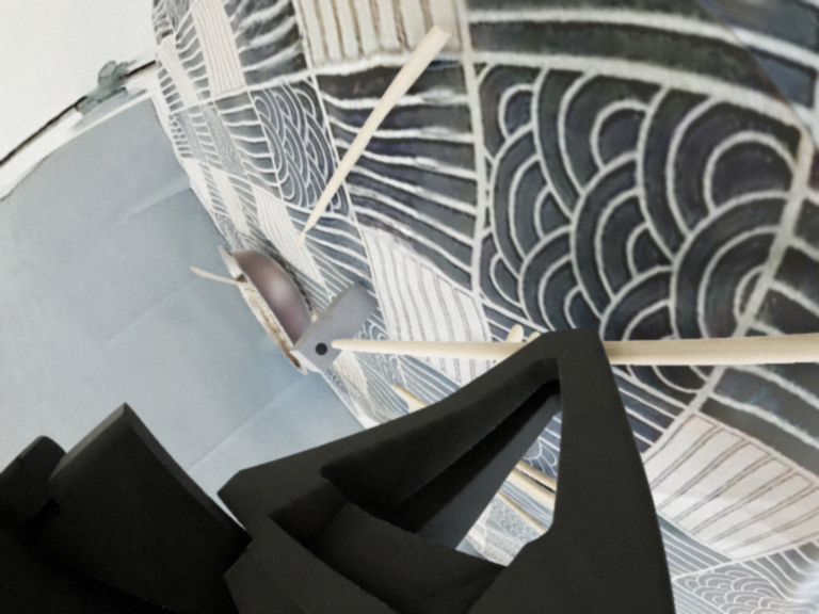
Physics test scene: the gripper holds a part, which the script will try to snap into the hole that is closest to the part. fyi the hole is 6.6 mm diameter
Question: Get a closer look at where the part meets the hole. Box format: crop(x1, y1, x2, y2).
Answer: crop(280, 290, 390, 400)
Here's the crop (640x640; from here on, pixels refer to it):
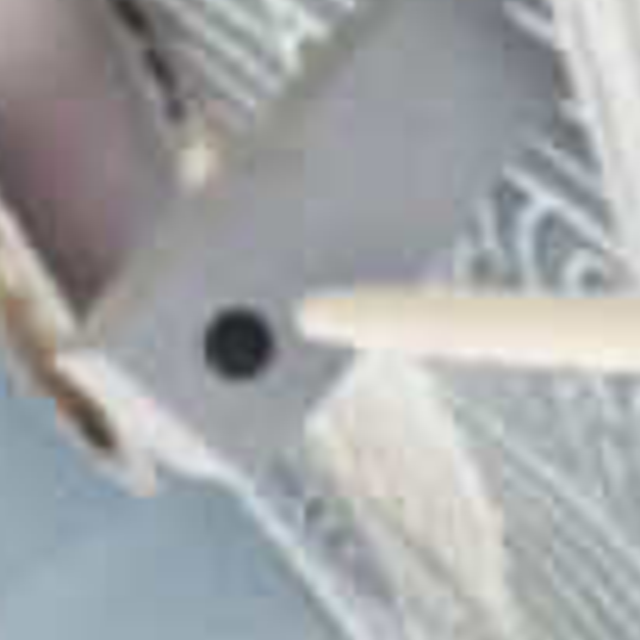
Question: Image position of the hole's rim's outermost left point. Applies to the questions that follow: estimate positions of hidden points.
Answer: (203, 344)
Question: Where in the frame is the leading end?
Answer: (312, 314)
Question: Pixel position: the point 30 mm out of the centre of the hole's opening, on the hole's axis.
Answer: (315, 336)
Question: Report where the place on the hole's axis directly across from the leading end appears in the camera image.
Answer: (261, 342)
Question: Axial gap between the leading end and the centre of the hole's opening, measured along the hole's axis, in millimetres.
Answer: Hard to tell when looking along the axis: roughly 5 to 26 mm. A look from the side would help.
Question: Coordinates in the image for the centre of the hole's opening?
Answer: (238, 345)
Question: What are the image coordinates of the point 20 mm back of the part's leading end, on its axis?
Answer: (423, 321)
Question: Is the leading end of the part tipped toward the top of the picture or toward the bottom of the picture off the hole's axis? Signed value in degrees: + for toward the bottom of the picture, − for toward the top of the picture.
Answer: -3
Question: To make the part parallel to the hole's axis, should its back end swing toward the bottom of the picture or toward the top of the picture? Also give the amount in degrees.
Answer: Up, 3°
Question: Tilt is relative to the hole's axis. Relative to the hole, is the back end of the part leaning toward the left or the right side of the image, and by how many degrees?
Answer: Toward the right side, 13 degrees
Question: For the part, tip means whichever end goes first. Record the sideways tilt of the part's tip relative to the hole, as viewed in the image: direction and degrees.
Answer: Left, 13°
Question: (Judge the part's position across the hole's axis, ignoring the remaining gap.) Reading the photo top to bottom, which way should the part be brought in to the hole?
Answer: Toward the bottom
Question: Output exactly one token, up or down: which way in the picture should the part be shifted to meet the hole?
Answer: down
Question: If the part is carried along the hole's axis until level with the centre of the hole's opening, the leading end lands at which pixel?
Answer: (287, 318)
